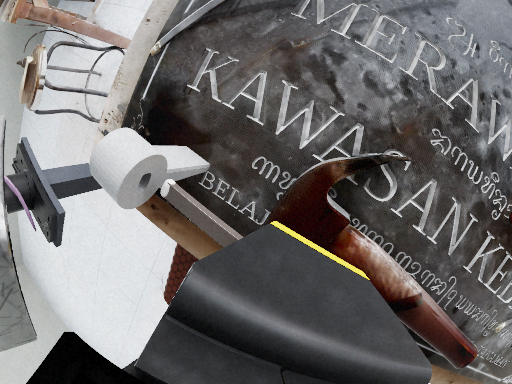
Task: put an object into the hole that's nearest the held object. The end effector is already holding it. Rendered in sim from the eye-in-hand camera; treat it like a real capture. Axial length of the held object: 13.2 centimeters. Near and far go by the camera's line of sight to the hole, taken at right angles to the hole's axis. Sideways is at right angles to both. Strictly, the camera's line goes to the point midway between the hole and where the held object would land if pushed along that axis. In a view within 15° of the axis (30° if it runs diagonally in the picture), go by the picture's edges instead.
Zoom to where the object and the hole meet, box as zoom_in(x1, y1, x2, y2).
zoom_in(120, 140, 240, 260)
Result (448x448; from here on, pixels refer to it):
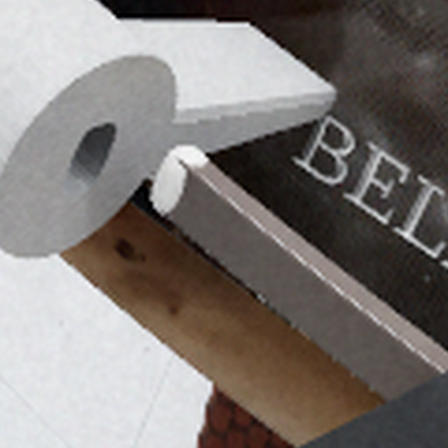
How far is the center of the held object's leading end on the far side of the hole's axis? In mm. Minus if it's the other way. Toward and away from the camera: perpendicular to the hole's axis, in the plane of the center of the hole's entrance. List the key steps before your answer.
Leading end at (167, 171), hole at (89, 160)
Gap along the axis ≈ 8.5 mm
Pushed straight in, it lands at (123, 133)
Its miss has a component of 8.4 px farther from the camera
Scale that way ≈ 3.8 px/mm
Offset = 8.4 / 3.8 = 2.2 mm
So: 2.2
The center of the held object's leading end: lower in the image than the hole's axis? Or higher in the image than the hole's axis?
higher
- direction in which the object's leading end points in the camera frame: [-0.80, -0.58, 0.16]
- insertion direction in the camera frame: [-0.80, -0.59, 0.13]
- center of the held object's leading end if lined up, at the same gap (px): (132, 200)
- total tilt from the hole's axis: 2 degrees
